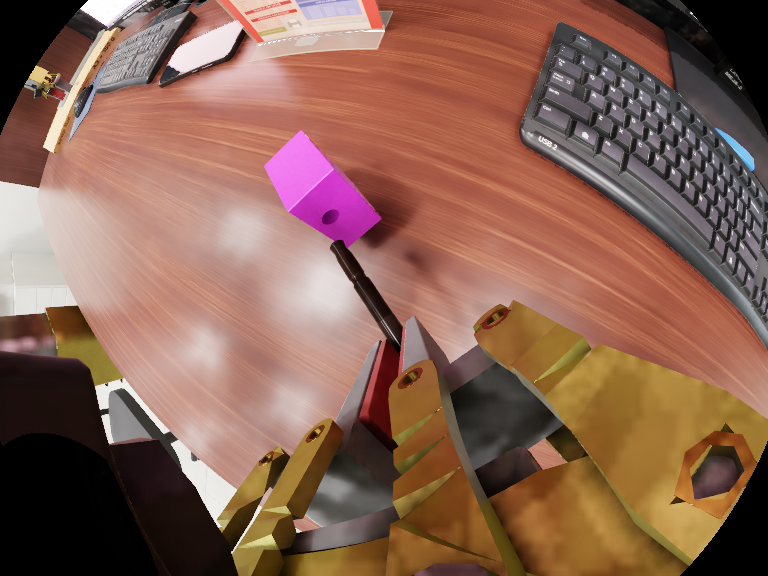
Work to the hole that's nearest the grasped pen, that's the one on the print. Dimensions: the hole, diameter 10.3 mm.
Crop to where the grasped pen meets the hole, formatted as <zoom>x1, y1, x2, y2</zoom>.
<zoom>280, 190, 410, 320</zoom>
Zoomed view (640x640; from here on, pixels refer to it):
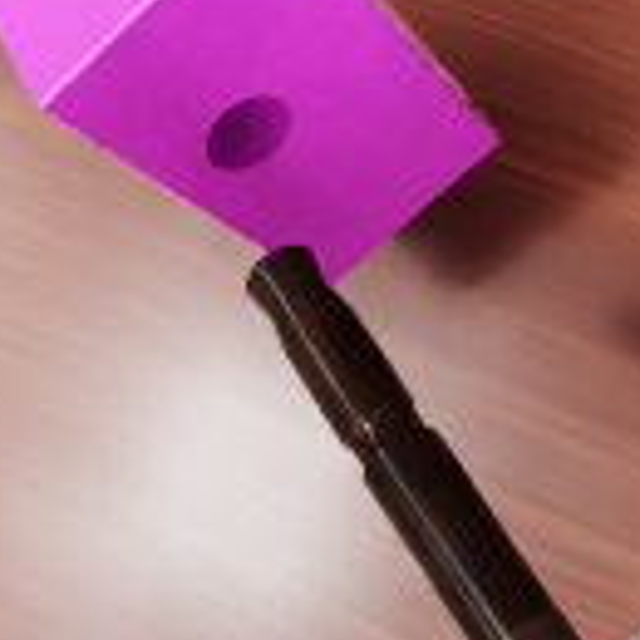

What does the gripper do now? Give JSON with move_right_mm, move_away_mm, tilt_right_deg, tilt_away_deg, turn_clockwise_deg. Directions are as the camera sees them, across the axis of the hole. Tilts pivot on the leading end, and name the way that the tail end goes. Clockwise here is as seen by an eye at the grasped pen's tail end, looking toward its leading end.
{"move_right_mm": 5.1, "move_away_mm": -0.1, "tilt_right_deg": 0, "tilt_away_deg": -7, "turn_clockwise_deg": 0}

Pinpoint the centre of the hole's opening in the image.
[249, 133]

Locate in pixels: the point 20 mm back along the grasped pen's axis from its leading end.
[379, 423]

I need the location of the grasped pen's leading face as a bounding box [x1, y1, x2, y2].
[240, 238, 312, 294]

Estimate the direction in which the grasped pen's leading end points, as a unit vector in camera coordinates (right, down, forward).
[-0.55, -0.79, 0.27]

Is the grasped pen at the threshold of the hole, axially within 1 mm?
no

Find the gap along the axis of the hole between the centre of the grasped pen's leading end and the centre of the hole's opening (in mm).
16.6

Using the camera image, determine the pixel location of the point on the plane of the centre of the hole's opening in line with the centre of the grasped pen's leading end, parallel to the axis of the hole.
[208, 160]

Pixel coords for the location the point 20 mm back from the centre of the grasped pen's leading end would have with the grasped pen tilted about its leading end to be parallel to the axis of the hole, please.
[371, 415]
